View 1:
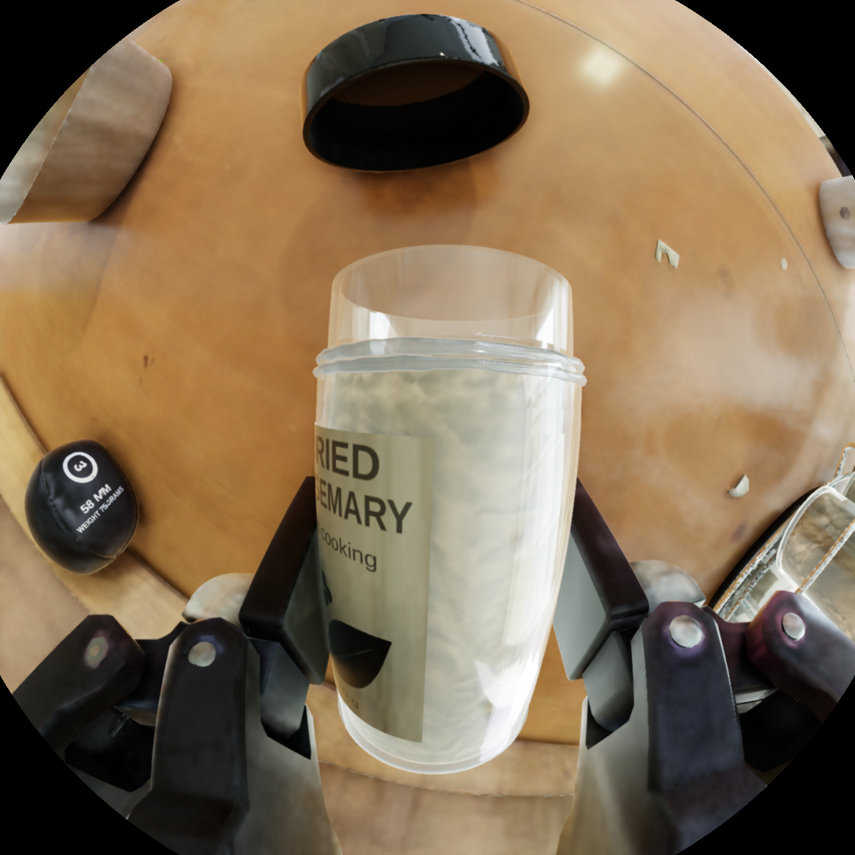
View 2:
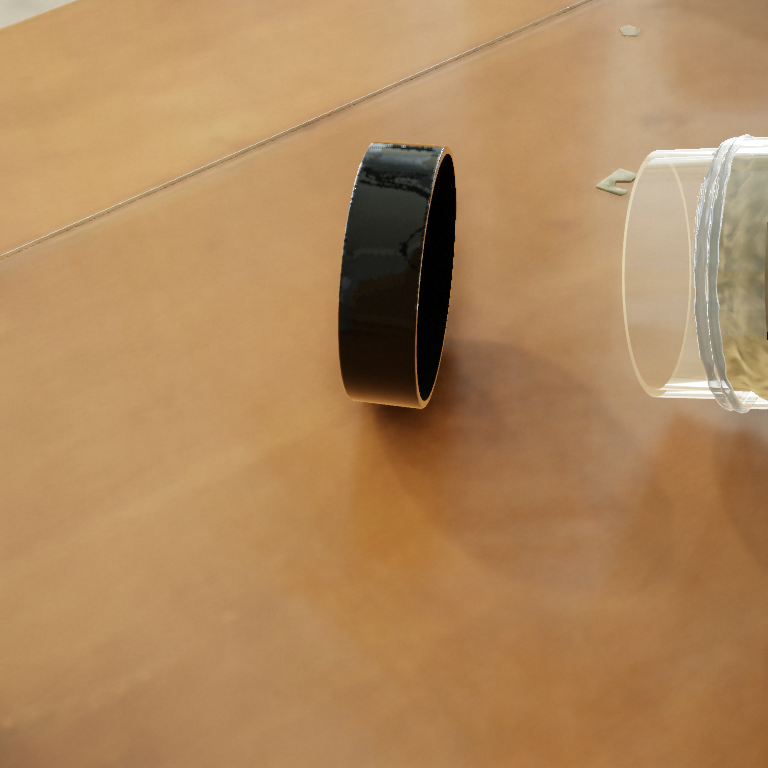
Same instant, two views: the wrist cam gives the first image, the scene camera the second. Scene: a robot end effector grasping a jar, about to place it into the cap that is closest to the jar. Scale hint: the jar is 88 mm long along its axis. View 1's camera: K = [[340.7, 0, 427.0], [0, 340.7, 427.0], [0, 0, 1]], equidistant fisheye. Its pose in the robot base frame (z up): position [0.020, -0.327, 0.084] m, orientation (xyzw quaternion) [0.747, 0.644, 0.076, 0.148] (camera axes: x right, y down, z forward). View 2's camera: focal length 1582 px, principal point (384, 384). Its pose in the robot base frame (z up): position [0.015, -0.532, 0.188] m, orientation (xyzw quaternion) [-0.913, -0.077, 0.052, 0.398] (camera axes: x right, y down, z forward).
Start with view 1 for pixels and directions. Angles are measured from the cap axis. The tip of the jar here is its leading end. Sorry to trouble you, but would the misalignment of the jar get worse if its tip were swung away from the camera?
Yes
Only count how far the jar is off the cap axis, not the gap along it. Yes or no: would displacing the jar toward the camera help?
No
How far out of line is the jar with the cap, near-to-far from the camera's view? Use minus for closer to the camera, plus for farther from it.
-4.7 mm
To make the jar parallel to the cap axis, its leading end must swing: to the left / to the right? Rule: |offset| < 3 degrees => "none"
left
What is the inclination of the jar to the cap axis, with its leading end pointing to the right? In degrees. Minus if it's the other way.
10
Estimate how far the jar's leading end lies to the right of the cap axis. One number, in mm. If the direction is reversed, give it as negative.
0.5
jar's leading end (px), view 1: (451, 295)
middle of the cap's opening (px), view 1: (417, 127)
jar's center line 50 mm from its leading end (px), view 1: (441, 576)
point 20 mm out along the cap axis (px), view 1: (434, 213)
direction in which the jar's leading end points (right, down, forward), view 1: [0.03, -1.00, -0.08]
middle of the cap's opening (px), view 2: (437, 278)
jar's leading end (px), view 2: (659, 274)
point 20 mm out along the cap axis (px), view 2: (556, 289)
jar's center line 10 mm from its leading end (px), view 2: (720, 274)
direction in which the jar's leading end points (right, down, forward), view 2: [-0.90, -0.03, 0.44]
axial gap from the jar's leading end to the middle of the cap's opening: 36.5 mm
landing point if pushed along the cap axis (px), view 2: (437, 253)
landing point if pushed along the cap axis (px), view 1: (418, 115)
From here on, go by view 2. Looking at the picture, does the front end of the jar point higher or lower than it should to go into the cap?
lower
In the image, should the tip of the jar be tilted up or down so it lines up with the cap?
up
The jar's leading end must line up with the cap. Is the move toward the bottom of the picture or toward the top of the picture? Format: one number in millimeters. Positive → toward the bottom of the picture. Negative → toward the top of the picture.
4.0
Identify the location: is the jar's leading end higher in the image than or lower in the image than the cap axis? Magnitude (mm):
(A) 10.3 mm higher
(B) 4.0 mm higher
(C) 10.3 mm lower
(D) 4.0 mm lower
B
